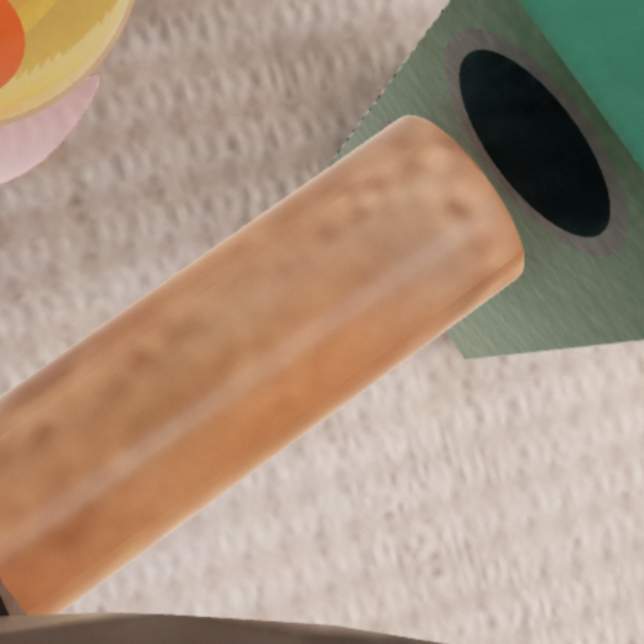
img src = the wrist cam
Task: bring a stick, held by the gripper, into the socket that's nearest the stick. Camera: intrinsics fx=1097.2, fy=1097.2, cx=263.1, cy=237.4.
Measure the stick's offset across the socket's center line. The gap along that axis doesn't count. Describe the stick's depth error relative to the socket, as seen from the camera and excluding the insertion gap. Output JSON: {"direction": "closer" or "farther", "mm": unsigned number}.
{"direction": "farther", "mm": 10.8}
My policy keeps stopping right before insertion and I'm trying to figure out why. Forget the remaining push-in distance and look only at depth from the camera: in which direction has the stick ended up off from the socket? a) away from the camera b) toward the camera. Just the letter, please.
a
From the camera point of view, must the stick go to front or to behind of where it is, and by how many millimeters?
To front, 10.8 mm
